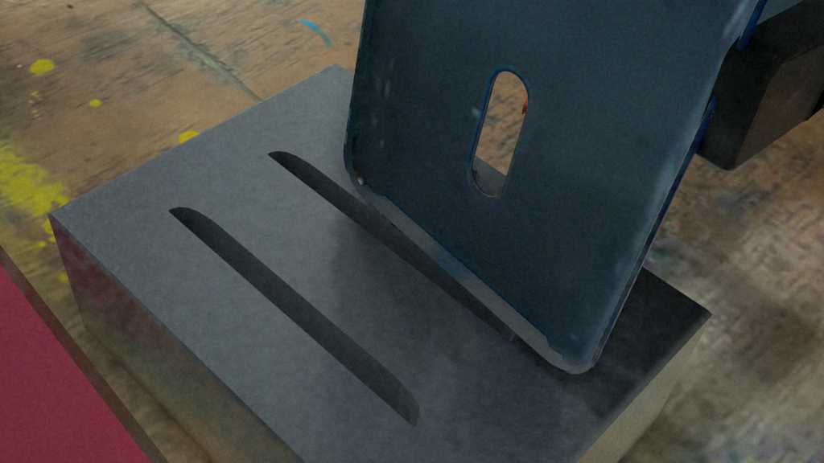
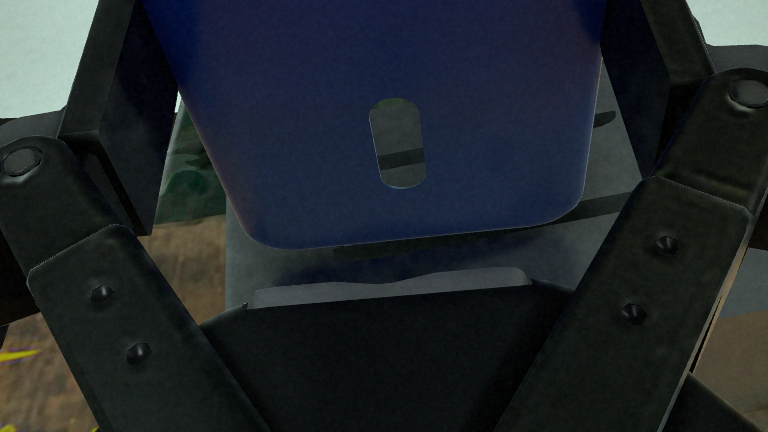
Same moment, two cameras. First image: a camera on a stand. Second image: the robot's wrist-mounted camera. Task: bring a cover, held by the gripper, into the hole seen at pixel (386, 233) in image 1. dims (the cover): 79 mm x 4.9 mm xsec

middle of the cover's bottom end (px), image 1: (454, 269)
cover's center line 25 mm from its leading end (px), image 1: (478, 181)
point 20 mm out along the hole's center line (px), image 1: (392, 171)
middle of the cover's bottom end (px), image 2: (413, 234)
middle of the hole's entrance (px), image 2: (496, 226)
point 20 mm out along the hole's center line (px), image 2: (492, 166)
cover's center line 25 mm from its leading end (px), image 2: (403, 169)
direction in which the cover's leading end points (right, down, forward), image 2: [0.12, 0.57, 0.81]
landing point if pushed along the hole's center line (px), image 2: (415, 244)
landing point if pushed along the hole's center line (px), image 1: (452, 280)

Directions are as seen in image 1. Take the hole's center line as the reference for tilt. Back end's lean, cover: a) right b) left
a

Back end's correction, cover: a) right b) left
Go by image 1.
b

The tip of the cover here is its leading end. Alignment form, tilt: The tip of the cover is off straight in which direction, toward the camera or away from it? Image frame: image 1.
The tip is off straight by 7° toward the camera.

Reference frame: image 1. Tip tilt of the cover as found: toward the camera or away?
As found, the tip is tilted 7° toward the camera.

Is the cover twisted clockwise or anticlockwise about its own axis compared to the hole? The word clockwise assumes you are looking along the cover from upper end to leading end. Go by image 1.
clockwise

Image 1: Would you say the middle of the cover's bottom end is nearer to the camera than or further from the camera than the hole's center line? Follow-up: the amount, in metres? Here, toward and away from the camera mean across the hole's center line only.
nearer, 0.0117 m

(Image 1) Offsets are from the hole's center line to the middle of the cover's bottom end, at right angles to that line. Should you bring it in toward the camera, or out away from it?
Out away from it
